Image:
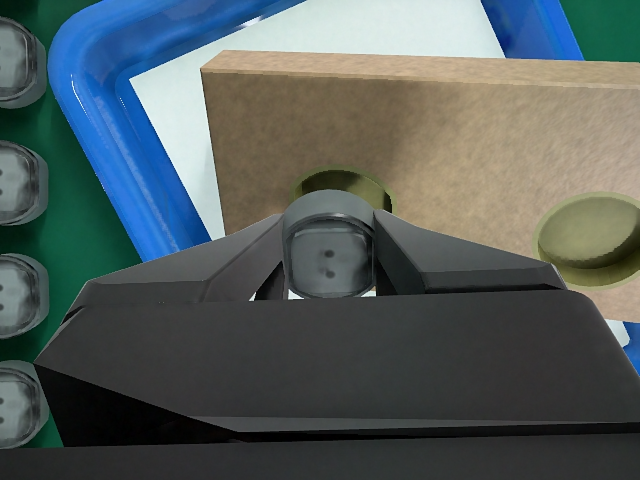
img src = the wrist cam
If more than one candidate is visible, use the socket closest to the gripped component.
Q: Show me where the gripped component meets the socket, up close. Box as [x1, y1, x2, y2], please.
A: [220, 100, 440, 320]
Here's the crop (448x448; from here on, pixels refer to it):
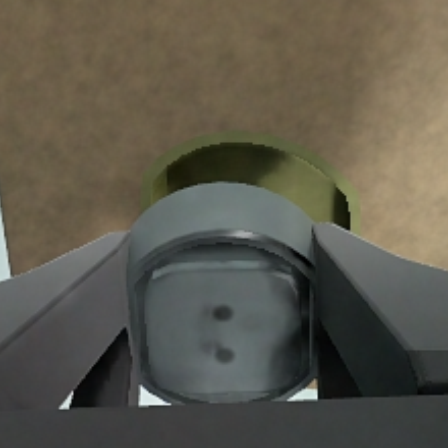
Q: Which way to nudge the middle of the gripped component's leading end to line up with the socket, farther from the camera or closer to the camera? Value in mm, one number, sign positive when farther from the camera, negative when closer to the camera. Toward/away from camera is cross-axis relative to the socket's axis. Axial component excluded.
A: 4.7
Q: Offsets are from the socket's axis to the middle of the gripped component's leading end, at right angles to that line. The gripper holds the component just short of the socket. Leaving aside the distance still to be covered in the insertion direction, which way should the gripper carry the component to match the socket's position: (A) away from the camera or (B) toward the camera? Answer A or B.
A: A
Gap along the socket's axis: 15.3 mm
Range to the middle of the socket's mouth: 17.4 cm
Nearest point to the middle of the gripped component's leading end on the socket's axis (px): [224, 303]
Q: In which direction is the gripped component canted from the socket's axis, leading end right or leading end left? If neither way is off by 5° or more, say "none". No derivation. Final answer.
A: Left
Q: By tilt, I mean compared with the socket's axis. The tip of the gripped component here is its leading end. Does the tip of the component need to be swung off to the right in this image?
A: Yes.
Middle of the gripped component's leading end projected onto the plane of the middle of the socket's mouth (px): [249, 213]
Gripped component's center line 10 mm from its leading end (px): [224, 316]
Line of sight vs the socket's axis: 34°
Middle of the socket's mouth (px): [249, 244]
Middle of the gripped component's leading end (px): [224, 271]
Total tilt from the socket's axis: 13°
